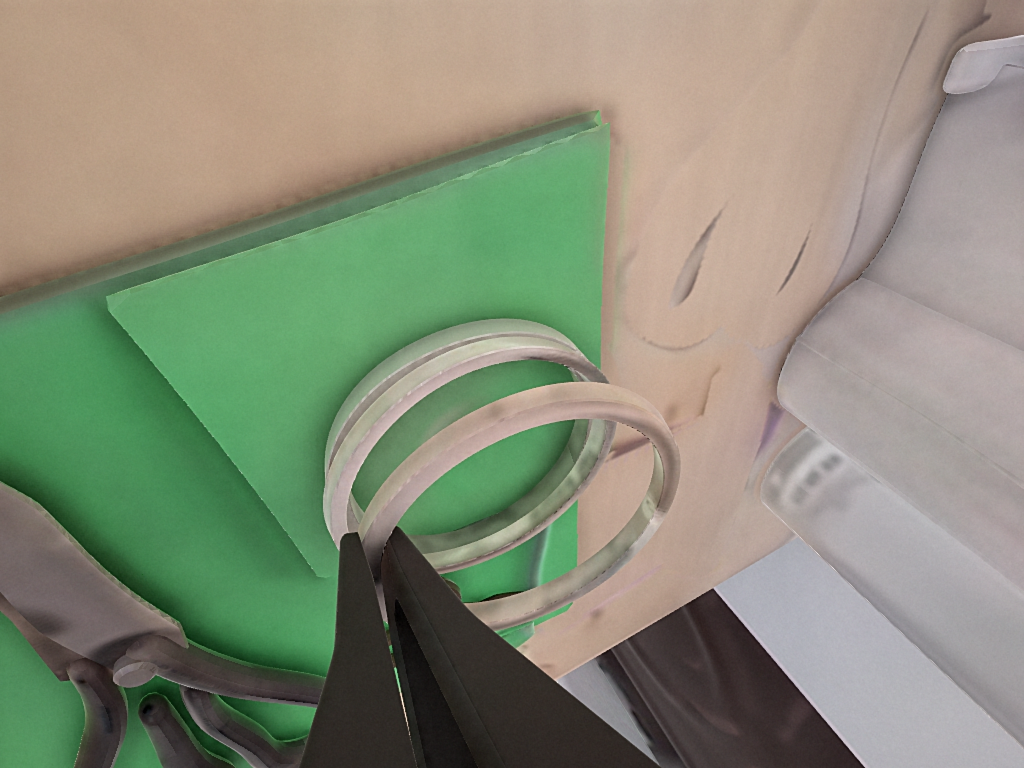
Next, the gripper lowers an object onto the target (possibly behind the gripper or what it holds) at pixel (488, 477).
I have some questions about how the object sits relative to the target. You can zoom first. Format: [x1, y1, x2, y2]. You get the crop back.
[210, 160, 760, 710]
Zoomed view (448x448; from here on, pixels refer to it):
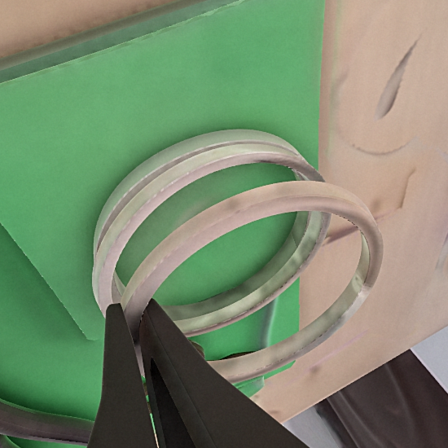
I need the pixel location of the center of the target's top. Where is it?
[226, 258]
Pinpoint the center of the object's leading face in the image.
[258, 290]
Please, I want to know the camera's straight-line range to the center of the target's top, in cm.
15.9 cm
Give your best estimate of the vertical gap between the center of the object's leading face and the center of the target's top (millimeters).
17.3 mm
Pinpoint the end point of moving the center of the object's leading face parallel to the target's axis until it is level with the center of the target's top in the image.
[235, 253]
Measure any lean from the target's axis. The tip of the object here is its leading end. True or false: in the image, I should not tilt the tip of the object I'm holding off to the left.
False
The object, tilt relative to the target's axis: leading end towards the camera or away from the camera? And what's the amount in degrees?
towards, 0.2 deg
